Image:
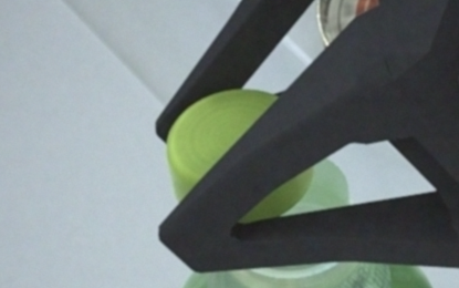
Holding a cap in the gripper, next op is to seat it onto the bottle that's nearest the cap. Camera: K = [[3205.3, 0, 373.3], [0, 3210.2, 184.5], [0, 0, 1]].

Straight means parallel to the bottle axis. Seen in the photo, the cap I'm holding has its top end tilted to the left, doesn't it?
Yes
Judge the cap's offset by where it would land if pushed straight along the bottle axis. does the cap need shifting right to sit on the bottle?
yes
